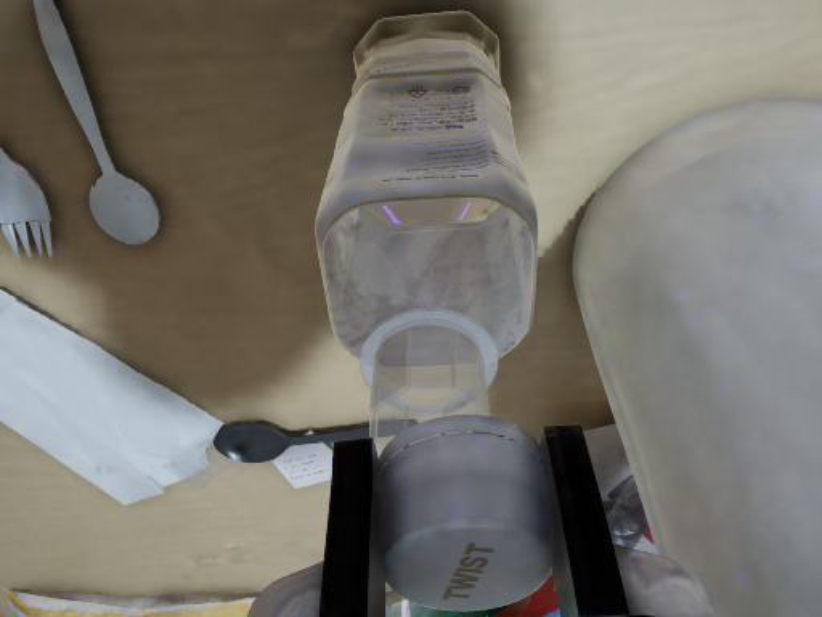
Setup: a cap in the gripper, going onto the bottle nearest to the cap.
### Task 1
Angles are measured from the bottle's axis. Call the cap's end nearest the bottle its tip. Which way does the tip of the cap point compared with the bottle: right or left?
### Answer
Left
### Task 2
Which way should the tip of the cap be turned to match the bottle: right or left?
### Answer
Right
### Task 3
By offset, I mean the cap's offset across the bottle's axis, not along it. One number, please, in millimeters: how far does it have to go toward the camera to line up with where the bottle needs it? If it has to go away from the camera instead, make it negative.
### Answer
-4 mm
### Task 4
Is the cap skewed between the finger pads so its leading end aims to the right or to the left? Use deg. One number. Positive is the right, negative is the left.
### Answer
0
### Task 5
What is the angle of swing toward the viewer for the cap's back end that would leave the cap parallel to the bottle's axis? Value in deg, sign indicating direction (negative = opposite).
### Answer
4
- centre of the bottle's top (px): (428, 429)
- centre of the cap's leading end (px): (460, 468)
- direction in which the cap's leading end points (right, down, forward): [-0.01, -0.66, 0.75]
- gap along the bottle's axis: 14 mm
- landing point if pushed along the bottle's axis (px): (458, 415)
